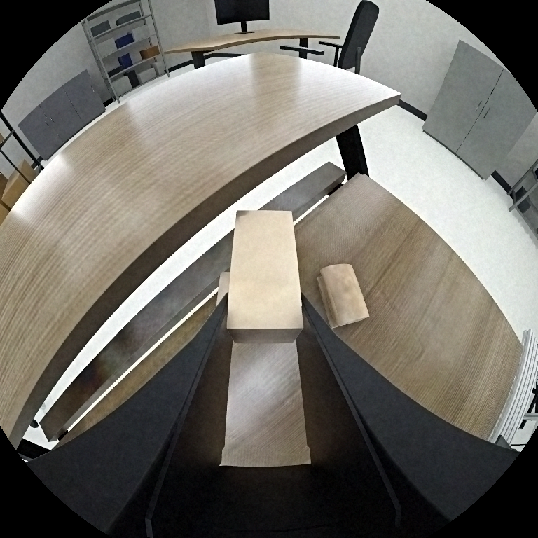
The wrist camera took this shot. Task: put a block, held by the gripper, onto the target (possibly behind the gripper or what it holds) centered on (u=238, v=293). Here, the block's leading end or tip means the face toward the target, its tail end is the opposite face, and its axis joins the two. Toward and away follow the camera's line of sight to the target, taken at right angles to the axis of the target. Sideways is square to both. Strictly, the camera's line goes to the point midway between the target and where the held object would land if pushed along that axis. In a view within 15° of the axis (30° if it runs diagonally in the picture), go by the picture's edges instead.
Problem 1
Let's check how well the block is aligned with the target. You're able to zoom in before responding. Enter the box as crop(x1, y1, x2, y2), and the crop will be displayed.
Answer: crop(200, 210, 350, 360)
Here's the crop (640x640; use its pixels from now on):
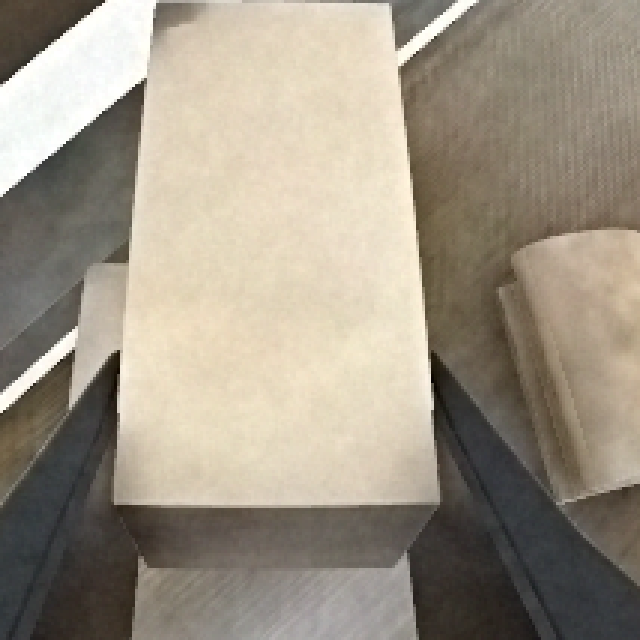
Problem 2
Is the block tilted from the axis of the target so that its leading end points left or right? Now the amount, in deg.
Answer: 6 deg left
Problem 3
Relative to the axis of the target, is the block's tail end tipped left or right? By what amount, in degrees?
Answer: 6 deg right
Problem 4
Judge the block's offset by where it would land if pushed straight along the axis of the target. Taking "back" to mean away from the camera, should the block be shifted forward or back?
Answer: back
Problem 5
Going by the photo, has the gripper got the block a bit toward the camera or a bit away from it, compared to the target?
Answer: A bit toward the camera, 9.5 mm.
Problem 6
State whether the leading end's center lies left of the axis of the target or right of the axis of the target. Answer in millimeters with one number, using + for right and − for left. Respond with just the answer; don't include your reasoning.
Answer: +15.3
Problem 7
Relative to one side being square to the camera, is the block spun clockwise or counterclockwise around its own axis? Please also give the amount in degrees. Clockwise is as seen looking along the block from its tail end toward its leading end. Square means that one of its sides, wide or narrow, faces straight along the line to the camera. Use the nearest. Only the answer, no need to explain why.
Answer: 2 deg counterclockwise
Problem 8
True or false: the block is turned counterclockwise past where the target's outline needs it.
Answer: True
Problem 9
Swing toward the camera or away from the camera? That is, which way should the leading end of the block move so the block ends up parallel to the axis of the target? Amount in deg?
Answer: 7 deg away
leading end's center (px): [269, 333]
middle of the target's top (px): [161, 355]
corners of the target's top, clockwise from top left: [83, 259], [258, 265], [247, 458], [62, 447]
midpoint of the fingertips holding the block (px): [262, 369]
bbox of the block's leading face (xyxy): [146, 143, 394, 569]
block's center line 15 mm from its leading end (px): [271, 276]
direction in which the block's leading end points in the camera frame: [-0.04, 0.52, 0.86]
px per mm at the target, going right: 6.4
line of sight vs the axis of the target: 18 deg
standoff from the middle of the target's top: 22.3 mm
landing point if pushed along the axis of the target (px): [275, 376]
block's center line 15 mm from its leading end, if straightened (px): [263, 294]
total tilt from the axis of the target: 9 deg
